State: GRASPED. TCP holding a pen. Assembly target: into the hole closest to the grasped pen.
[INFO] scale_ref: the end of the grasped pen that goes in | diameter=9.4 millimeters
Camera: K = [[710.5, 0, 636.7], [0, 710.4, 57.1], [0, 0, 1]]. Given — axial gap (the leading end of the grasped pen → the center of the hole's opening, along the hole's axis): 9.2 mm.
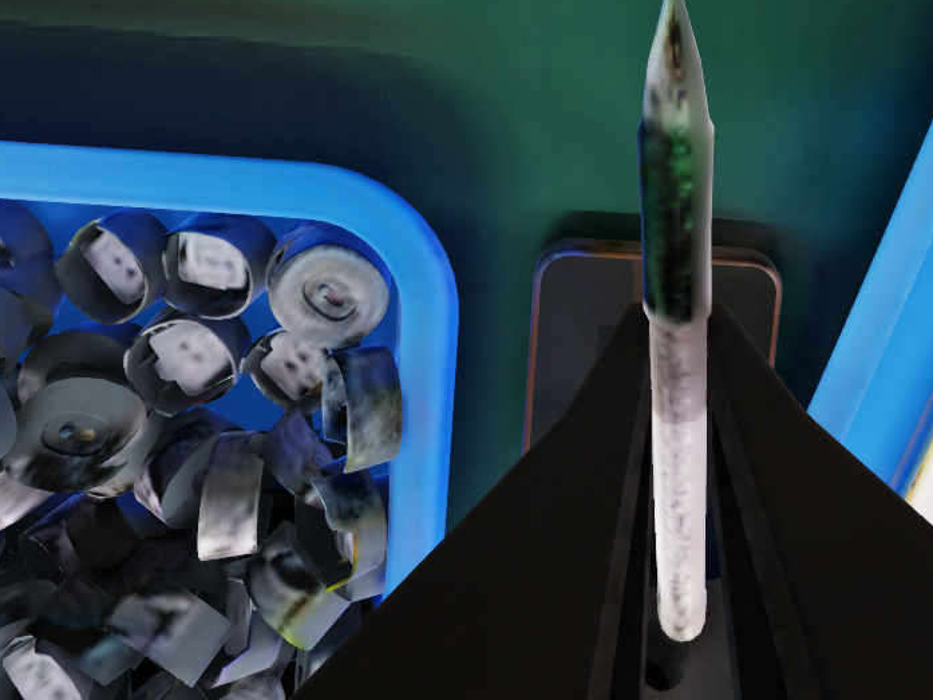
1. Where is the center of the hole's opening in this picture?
[661, 653]
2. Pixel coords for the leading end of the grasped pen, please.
[681, 617]
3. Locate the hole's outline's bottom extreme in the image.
[662, 691]
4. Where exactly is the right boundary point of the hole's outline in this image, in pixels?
[690, 654]
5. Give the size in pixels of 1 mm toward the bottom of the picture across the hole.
6.5
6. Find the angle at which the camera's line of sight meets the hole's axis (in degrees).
13.2°
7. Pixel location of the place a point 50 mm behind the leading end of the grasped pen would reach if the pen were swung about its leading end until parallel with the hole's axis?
[725, 521]
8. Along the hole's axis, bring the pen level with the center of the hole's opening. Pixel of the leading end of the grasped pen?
[675, 631]
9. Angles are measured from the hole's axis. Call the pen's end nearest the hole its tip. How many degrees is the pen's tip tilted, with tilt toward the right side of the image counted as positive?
6.9°
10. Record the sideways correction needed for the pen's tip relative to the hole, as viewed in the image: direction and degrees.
Left, 6.9°
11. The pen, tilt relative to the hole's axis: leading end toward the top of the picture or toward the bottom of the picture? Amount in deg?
down, 12.5°
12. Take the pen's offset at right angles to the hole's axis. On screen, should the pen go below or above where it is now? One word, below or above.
below
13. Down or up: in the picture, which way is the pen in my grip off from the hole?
up
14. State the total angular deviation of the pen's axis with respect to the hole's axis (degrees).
14.4°
